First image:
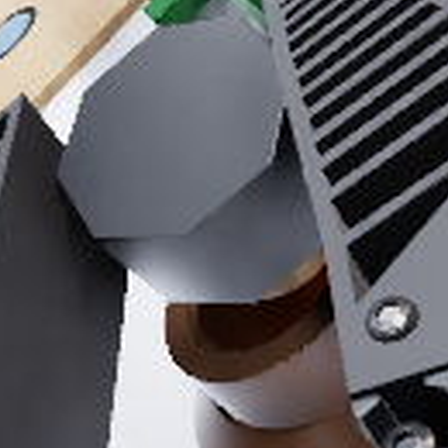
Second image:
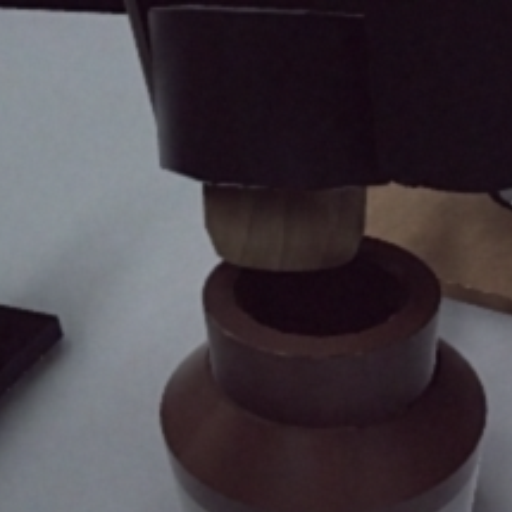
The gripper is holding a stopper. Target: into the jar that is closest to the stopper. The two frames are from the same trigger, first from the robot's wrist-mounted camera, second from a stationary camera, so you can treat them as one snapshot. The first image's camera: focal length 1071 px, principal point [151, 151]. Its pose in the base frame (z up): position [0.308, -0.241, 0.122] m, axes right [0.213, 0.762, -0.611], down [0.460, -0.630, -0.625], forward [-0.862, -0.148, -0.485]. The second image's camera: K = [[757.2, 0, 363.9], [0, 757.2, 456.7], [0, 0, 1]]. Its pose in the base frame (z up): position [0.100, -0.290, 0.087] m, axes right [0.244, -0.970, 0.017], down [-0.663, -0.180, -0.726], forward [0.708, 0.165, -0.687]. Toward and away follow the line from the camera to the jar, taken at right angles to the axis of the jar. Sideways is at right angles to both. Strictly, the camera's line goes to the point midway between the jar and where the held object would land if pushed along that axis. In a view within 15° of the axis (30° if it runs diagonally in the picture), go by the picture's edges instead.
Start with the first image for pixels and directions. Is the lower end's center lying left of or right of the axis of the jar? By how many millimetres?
right, 5.2 mm
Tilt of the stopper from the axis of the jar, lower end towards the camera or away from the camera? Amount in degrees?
away, 16 deg
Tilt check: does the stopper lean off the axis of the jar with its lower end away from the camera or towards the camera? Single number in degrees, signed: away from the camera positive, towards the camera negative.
16
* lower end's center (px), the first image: [273, 234]
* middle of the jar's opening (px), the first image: [259, 274]
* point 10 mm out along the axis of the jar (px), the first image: [217, 232]
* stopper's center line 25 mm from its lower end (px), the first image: [184, 140]
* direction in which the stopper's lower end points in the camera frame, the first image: [0.50, 0.50, 0.70]
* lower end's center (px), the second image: [285, 254]
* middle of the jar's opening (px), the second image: [322, 286]
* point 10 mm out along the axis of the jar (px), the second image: [320, 220]
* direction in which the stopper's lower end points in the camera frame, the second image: [-0.05, 0.88, 0.47]
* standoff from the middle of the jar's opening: 4.1 mm
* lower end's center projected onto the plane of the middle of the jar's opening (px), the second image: [287, 280]
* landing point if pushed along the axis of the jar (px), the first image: [289, 251]
